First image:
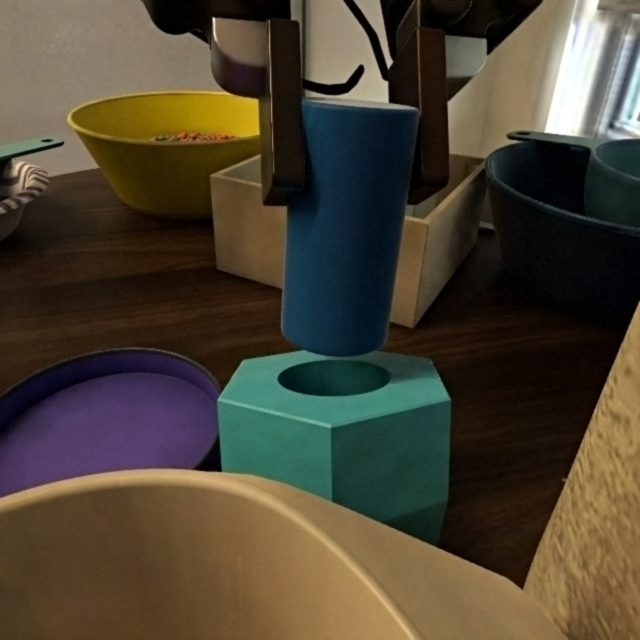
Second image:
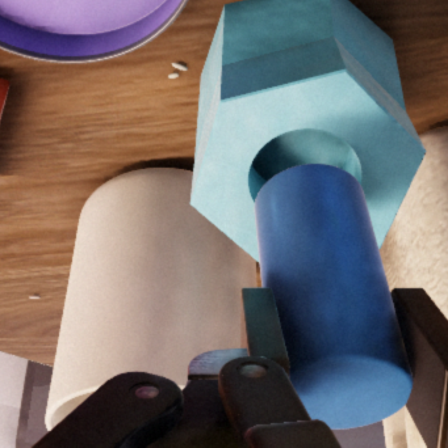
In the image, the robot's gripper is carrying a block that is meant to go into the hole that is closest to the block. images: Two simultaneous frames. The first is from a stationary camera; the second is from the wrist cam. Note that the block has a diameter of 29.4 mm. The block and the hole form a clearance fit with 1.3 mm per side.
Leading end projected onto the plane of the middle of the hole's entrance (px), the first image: (334, 376)
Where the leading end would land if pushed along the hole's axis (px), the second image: (304, 180)
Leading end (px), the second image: (308, 203)
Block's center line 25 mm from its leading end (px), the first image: (342, 245)
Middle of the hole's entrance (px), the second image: (304, 179)
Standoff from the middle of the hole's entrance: 12.8 mm
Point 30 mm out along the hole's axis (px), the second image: (314, 237)
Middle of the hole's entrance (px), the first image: (334, 376)
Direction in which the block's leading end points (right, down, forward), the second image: [0.01, -0.70, 0.71]
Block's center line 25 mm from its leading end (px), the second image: (321, 273)
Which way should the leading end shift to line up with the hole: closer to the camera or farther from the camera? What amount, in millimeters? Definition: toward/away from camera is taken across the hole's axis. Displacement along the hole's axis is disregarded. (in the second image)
0.2 mm closer
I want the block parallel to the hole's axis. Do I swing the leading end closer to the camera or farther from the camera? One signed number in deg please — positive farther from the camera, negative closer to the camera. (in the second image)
+14
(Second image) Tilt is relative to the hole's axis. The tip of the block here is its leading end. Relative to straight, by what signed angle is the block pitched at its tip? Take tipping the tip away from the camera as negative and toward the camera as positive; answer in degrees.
+14°
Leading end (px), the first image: (333, 332)
